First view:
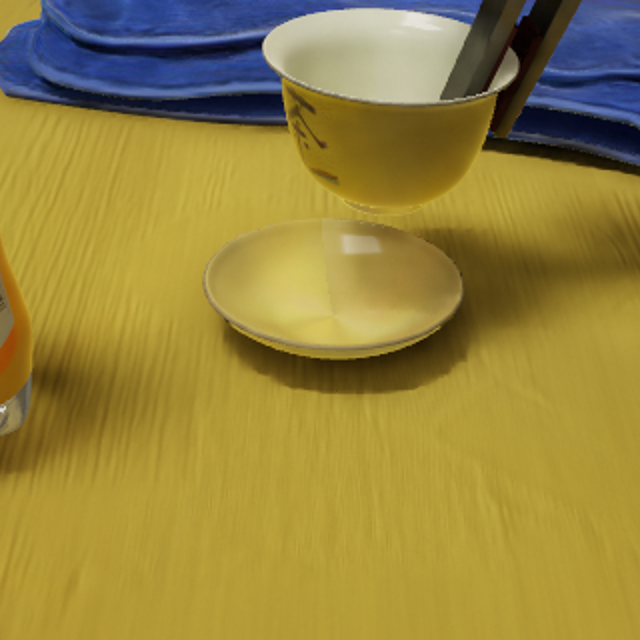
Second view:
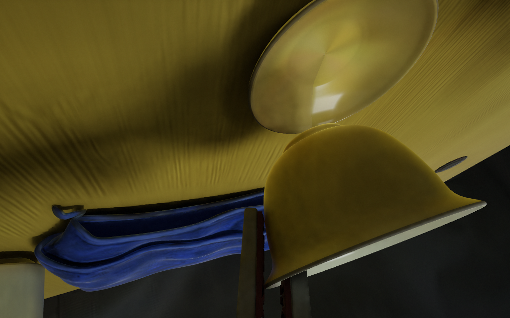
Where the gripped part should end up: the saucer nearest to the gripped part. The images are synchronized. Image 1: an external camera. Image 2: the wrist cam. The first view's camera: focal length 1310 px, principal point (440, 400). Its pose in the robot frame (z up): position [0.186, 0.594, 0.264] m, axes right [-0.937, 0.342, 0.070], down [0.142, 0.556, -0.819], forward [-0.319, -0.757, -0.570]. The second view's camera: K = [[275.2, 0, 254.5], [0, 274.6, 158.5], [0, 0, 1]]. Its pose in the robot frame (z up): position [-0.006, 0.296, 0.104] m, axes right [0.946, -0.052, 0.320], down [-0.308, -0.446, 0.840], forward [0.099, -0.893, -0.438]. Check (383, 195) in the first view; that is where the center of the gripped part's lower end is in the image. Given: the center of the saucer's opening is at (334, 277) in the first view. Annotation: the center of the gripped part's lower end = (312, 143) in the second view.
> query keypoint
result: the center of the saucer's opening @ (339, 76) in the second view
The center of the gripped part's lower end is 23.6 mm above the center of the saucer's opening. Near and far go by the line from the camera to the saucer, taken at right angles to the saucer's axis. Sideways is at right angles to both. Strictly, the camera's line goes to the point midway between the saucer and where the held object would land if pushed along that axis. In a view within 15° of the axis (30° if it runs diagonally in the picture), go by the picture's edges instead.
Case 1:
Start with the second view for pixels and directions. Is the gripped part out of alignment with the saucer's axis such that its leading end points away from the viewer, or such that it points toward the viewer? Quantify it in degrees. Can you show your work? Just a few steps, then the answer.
If it were straight, the gripped part would be seen about 66° from end-on
It's seen about 65° from end-on
Its tail end leans 66 - 65 = 1° toward the viewer, so its leading end points away from the viewer
Answer: Away, 1°

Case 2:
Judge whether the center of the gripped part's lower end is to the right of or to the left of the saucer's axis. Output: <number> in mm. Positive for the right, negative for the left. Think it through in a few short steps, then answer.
Leading end at (312, 143), saucer at (339, 76)
Gap along the axis ≈ 23.6 mm
Pushed straight in, it lands at (295, 108)
Its miss has a component of 54.6 px to the left
Scale that way ≈ 2.0 px/mm
Offset = 54.6 / 2.0 = 27.3 mm
Answer: -27.3

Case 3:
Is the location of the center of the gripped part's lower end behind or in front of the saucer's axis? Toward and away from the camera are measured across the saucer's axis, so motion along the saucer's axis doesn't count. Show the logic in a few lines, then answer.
The second view: leading end at (312, 143), saucer at (339, 76)
The first view: leading end at (383, 195), saucer at (334, 277)
Let g be the gap along the axis, d the offset away from the second view's camera, and s the offset to the right in the second view
s ≈ -27.3 mm
In the second view it looks 20.4 mm out along the axis: 0.84 g + 0.54 d + 0.06 s = 20.4
In the first view it looks 17.2 mm across the axis (right is positive): -0.68 d - 0.73 s = 17.2
Solving: g = 23.7 mm, d = 4.0 mm
Answer: Behind
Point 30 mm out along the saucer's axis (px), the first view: (336, 204)
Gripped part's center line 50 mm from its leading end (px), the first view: (390, 67)
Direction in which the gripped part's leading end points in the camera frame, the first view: [-0.08, 0.81, 0.58]
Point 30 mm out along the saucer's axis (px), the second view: (369, 123)
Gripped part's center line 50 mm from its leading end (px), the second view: (360, 239)
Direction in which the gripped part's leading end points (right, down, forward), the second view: [-0.31, -0.84, 0.45]
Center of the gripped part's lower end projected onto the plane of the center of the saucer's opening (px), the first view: (380, 251)
